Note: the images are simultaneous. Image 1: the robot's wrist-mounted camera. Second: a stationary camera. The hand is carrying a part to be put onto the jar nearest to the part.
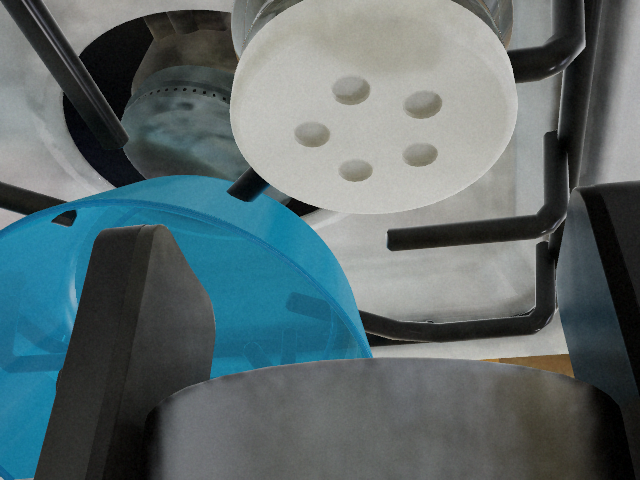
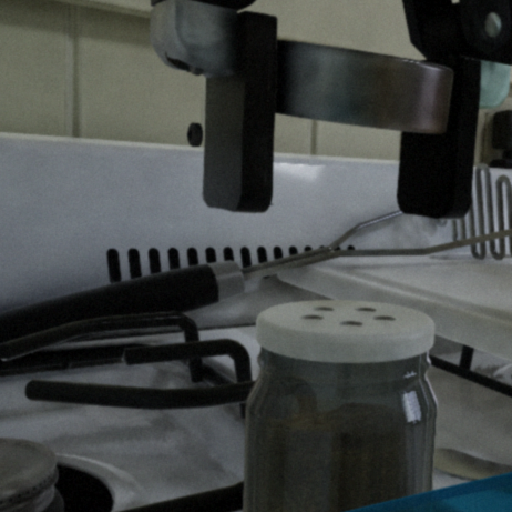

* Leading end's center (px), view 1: (377, 427)
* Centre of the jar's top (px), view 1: (371, 133)
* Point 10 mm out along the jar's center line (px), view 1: (373, 189)
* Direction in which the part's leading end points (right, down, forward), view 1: [0.00, -0.88, 0.47]
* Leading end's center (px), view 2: (347, 119)
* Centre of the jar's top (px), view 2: (347, 315)
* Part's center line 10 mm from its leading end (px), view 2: (352, 73)
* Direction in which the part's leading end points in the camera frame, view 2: [-0.14, 0.97, 0.22]
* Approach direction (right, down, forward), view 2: [-0.06, 0.99, 0.14]
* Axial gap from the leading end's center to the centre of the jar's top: 42.9 mm
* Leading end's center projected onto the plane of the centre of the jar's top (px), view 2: (339, 311)
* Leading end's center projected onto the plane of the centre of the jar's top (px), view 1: (370, 109)
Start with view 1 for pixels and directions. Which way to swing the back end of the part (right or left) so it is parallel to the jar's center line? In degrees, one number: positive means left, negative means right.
1
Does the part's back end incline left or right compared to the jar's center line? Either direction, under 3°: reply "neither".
neither
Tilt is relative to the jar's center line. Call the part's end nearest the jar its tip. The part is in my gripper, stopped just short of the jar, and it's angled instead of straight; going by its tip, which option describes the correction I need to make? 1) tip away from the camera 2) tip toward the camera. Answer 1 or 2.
1
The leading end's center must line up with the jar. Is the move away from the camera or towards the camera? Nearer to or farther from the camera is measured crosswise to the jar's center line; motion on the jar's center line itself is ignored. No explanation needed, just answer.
Away
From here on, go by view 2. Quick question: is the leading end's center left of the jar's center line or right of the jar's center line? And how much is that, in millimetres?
Left, 1.9 mm
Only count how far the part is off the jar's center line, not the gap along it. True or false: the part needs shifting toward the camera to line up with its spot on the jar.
True
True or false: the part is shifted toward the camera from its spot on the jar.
False
